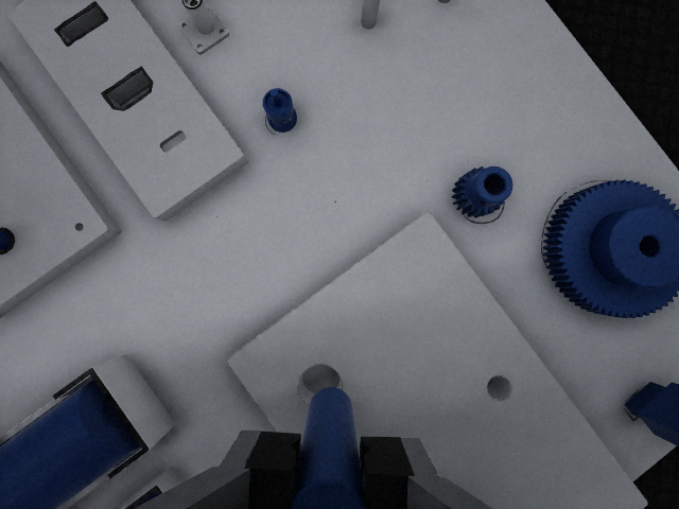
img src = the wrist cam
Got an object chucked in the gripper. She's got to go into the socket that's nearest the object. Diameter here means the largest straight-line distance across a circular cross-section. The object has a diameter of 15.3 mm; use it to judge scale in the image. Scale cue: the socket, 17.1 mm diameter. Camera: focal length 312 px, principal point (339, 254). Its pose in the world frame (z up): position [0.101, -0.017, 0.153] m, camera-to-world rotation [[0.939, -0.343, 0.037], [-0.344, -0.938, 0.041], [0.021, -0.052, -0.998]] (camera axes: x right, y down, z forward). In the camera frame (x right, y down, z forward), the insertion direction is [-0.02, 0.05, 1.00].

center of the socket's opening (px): (320, 386)
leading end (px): (330, 408)
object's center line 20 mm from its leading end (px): (329, 440)
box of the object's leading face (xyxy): [309, 386, 352, 431]
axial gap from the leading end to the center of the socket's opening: 16.3 mm
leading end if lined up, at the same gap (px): (318, 404)
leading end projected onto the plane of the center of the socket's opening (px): (331, 390)
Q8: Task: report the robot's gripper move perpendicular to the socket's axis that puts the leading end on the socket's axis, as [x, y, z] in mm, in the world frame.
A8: [-3.5, 3.1, 0.0]
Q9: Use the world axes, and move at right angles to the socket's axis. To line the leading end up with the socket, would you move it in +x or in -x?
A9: -x
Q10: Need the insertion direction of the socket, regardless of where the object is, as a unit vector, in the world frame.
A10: [0.00, 0.00, -1.00]
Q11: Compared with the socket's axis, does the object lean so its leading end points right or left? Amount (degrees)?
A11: 0 degrees
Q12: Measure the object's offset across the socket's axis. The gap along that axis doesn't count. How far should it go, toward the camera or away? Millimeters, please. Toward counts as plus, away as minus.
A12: +1.4 mm
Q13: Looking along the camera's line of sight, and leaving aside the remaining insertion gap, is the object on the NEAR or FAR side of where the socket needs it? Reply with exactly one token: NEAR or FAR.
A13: FAR
